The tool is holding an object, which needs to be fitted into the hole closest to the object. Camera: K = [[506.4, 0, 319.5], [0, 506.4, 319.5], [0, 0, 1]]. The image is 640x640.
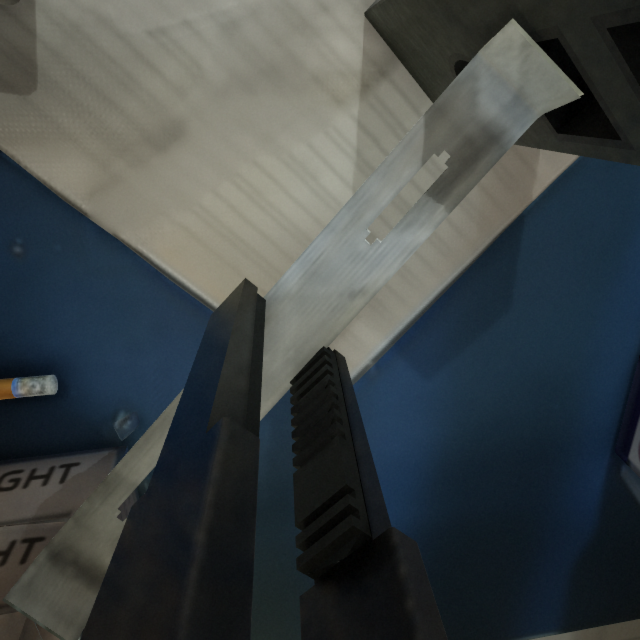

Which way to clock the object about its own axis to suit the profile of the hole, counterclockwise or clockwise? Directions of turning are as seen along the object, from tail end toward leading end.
Clockwise

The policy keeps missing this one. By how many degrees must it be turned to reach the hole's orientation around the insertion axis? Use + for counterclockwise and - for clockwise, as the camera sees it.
-13°

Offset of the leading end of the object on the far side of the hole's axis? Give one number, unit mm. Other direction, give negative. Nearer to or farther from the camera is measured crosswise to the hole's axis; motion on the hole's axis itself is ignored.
-1.8

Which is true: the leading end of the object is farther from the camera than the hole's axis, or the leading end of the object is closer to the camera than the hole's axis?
Closer

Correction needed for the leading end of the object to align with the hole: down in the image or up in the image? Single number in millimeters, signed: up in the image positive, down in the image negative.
-7.2

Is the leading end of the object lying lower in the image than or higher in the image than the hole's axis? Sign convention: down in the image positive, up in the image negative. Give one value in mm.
-7.2

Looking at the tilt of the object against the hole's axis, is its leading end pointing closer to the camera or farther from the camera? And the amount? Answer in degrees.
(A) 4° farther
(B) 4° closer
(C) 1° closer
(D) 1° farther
A

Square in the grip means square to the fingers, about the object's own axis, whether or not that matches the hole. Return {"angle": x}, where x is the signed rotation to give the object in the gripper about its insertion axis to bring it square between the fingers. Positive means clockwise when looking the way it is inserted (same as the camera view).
{"angle": 13}

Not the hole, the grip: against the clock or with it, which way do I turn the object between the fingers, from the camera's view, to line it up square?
with

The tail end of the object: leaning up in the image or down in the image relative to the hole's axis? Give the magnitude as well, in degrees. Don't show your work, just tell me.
Down, 4°

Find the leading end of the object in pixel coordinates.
[528, 70]

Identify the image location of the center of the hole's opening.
[557, 92]

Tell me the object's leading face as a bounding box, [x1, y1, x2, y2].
[479, 18, 584, 113]

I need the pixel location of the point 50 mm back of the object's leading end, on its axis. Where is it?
[358, 259]

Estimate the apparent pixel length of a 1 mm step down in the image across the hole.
5.0

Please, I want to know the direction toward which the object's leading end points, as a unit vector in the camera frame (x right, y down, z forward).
[0.66, -0.74, -0.14]

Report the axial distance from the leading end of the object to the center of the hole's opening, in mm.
1.9 mm

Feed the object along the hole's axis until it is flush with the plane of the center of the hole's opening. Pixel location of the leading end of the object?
[535, 63]

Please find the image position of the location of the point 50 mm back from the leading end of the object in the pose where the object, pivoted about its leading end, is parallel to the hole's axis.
[346, 247]
